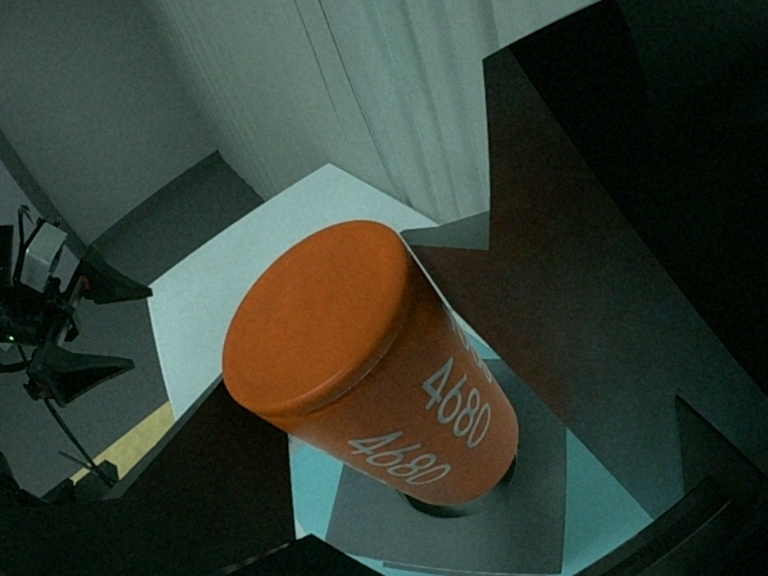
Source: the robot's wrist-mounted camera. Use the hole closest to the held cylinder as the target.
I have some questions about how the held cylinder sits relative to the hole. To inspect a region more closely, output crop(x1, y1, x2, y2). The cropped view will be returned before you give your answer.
crop(190, 176, 590, 576)
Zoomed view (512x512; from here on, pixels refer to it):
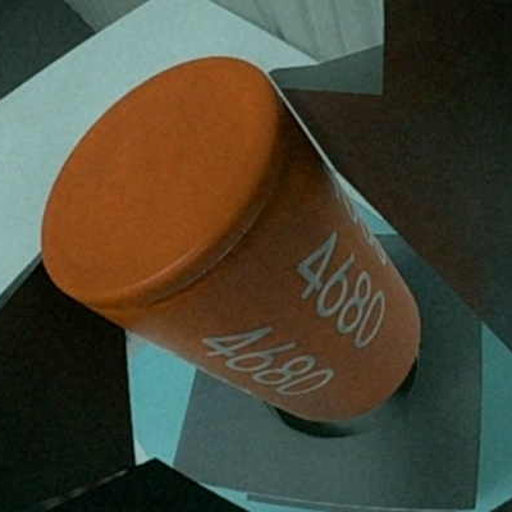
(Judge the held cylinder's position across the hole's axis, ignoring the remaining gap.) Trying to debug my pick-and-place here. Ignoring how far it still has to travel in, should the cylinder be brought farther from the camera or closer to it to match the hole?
Farther
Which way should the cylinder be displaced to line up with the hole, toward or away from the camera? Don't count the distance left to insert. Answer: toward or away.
away
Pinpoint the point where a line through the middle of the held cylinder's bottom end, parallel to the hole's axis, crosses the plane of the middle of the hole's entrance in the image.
(345, 363)
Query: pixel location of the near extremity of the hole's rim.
(365, 432)
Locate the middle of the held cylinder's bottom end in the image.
(335, 338)
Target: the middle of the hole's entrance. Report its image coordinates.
(335, 358)
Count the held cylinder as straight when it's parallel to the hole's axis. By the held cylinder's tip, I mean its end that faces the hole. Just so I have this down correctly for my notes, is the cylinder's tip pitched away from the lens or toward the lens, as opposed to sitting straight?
Toward
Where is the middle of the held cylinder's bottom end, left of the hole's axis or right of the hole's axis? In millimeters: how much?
2.1 mm right
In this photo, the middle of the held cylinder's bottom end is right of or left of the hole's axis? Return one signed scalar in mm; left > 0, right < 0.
-2.1
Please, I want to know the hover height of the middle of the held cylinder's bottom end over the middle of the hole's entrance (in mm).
23.6
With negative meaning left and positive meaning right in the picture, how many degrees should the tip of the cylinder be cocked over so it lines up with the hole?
-13°
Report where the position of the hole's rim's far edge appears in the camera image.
(308, 291)
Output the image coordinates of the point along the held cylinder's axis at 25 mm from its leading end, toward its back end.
(295, 303)
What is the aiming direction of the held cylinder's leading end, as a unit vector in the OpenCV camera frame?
[0.49, 0.61, 0.62]
